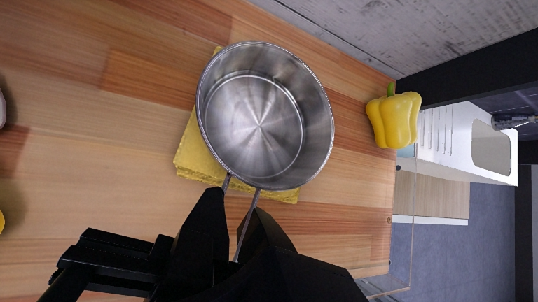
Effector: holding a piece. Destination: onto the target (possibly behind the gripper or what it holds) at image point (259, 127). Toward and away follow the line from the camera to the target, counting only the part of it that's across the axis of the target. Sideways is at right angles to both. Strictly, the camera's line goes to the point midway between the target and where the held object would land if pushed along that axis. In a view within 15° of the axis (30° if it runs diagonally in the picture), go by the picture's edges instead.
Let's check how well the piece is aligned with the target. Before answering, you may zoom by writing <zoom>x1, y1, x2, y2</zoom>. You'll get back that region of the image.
<zoom>110, 10, 380, 280</zoom>
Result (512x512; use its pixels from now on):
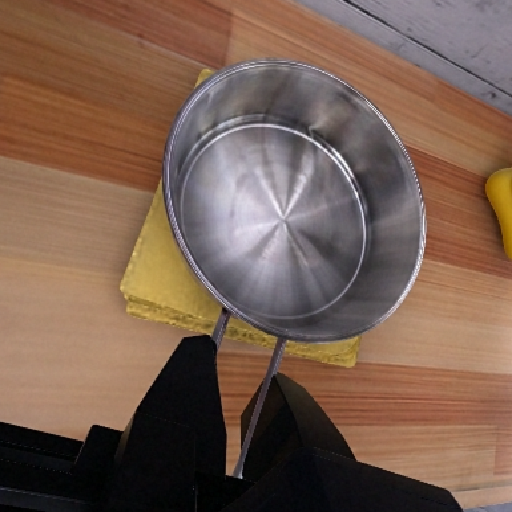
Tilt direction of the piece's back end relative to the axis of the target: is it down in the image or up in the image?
up
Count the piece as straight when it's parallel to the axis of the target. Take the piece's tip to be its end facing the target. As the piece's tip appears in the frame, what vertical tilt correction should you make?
Tip tilted up
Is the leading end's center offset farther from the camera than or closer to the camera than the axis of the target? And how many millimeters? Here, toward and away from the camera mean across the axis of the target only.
closer, 3.6 mm
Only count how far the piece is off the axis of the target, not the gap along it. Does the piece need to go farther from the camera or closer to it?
Farther from the camera, by 3.6 mm.
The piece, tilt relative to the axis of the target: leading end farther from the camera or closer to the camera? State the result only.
closer
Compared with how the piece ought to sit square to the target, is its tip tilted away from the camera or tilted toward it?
Toward it
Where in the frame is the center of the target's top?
x=284, y=222
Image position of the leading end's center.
x=283, y=219
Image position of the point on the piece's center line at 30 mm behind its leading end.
x=319, y=194
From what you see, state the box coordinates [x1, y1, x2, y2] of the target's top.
[113, 61, 401, 361]
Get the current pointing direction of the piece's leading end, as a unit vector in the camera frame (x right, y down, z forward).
[-0.46, 0.16, 0.88]
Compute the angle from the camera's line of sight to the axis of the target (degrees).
23.5°
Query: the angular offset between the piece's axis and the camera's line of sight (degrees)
29.7°
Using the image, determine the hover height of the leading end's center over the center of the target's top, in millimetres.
8.8 mm
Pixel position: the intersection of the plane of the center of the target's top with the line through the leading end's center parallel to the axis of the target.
x=276, y=222
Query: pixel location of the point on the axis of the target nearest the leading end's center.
x=292, y=219
